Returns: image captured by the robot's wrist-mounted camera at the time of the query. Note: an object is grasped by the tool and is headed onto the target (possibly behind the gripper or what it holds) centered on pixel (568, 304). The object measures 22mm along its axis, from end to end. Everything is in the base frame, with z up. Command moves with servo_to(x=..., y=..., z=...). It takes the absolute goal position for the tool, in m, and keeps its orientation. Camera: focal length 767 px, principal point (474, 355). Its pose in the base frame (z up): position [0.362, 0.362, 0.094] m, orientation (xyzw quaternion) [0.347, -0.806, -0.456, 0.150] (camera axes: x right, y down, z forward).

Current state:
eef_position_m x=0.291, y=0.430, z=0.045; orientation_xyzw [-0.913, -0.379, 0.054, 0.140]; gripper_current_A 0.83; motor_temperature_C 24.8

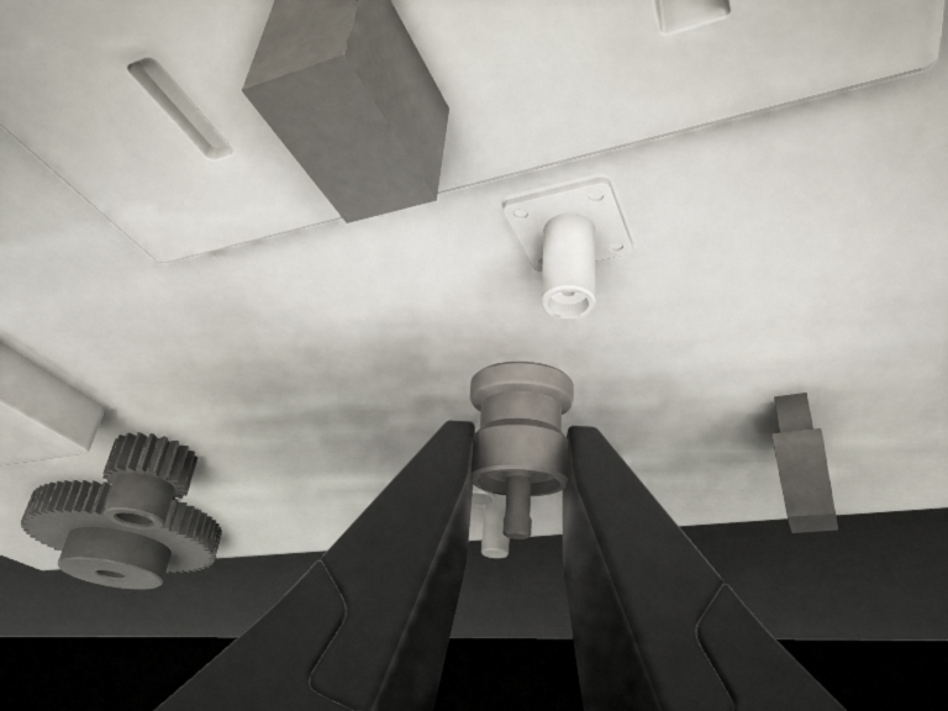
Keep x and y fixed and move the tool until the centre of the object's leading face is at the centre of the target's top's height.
servo_to(x=0.291, y=0.430, z=0.031)
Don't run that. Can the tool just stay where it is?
servo_to(x=0.291, y=0.430, z=0.045)
